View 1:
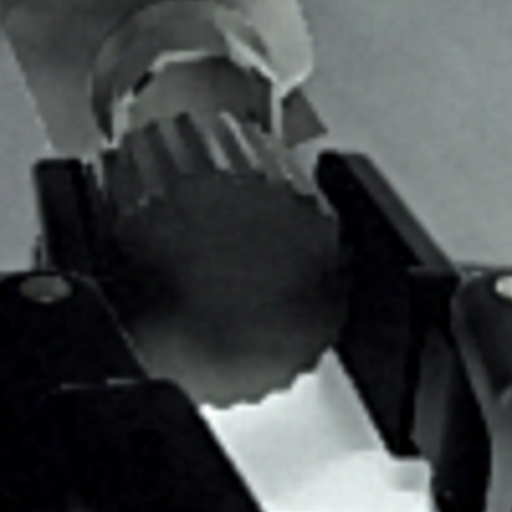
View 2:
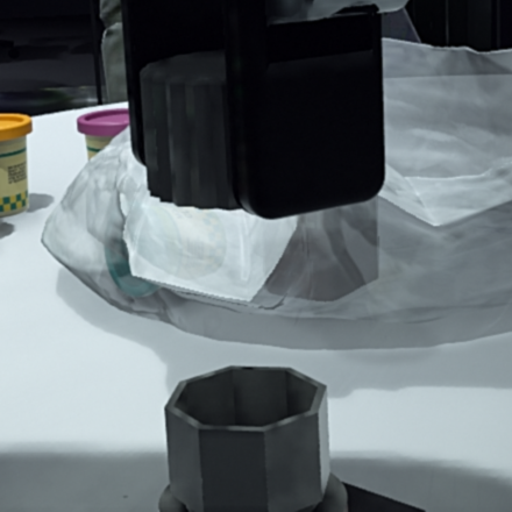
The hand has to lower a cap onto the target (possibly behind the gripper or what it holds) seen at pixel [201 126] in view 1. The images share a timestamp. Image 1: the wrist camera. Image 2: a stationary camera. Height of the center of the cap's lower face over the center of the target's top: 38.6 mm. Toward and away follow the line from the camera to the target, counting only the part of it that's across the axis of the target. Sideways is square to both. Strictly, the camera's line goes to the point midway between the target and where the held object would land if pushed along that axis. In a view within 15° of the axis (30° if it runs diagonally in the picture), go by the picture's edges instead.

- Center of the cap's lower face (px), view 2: (254, 182)
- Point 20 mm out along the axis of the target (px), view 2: (240, 282)
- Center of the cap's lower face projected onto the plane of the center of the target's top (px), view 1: (150, 122)
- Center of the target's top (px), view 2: (247, 396)

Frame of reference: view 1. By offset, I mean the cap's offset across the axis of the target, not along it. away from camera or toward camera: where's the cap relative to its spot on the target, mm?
toward camera, 4.1 mm

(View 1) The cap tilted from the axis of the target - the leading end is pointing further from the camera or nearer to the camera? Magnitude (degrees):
0 deg
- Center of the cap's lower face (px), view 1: (191, 227)
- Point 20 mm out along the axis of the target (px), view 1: (226, 175)

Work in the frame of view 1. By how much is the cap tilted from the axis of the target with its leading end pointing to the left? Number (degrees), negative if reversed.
1
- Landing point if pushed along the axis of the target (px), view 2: (266, 414)
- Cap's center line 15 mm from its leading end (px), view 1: (214, 280)
